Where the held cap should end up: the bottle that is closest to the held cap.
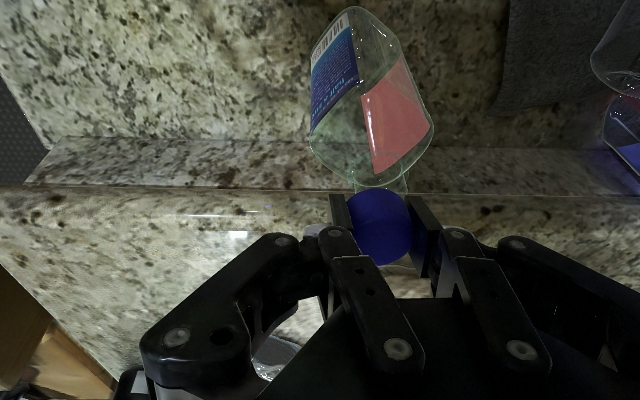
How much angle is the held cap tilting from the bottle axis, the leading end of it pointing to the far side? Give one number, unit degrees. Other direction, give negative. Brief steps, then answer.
If it were straight, the held cap would be seen about 48° from end-on
It's seen about 39° from end-on
Its back end leans 48 - 39 = 9° to the near side, so its leading end points to the far side
So: +9
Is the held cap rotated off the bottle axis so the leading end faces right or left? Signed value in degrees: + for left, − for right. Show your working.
Leading end at (373, 215)
20 mm back along its center line: (380, 244)
If it were straight, that would be at (378, 250)
The difference has a component of 2.5 px right
At about 2.37 px/mm, that's 2.5 / 2.37 = 1.1 mm
Its back end leans asin(1.1 / 20) = 3° that way, so its leading end points left
So: +3
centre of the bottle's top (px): (381, 195)
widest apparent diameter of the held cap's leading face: 67 px
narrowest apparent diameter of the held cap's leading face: 52 px
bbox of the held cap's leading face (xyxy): [340, 187, 406, 241]
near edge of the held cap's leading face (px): (368, 188)
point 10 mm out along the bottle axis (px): (384, 209)
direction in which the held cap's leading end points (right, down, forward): [-0.02, -0.57, 0.82]
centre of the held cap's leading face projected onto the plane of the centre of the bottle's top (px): (370, 196)
